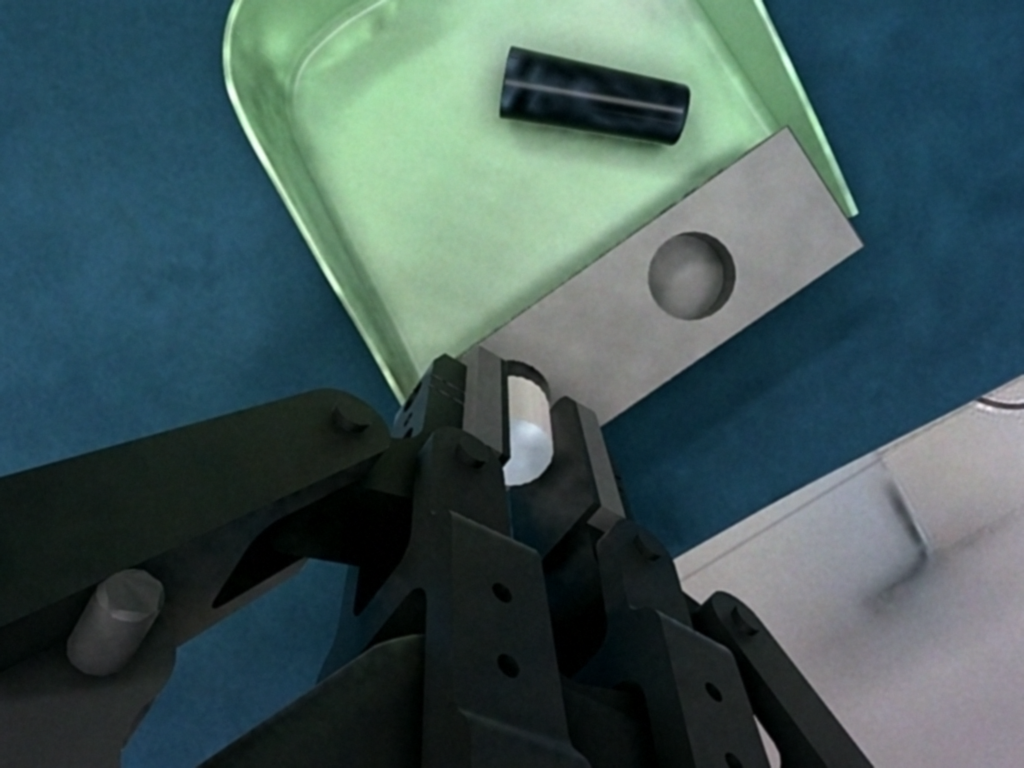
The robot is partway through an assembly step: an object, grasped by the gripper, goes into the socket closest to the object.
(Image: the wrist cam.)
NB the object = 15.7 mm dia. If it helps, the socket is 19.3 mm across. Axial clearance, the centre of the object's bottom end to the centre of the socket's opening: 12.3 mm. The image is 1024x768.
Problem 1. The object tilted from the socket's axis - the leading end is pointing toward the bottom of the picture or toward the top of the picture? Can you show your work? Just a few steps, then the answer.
Leading end at [510, 408]
10 mm back along its center line: [511, 435]
If it were straight, that would be at [510, 416]
The difference has a component of 19.7 px toward the bottom of the picture
At about 5.06 px/mm, that's 19.7 / 5.06 = 3.9 mm
Its rear end leans asin(3.9 / 10) = 23° that way, so its leading end points toward the top of the picture
=> Up
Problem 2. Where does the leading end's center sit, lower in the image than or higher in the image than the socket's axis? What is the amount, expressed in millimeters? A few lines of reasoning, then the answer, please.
Leading end at [510, 408], socket at [509, 403]
Gap along the axis ≈ 12.3 mm
Pushed straight in, it lands at [510, 400]
Its miss has a component of 2.5 px toward the top of the picture
Scale that way ≈ 4.41 px/mm
Offset = 2.5 / 4.41 = 0.6 mm
=> Higher, 0.6 mm
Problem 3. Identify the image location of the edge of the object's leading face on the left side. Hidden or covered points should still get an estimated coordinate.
[472, 408]
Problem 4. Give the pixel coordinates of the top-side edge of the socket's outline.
[509, 359]
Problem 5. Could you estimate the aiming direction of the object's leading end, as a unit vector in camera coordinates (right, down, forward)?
[-0.01, -0.49, 0.87]
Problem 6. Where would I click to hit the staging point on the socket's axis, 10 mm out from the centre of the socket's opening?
[509, 409]
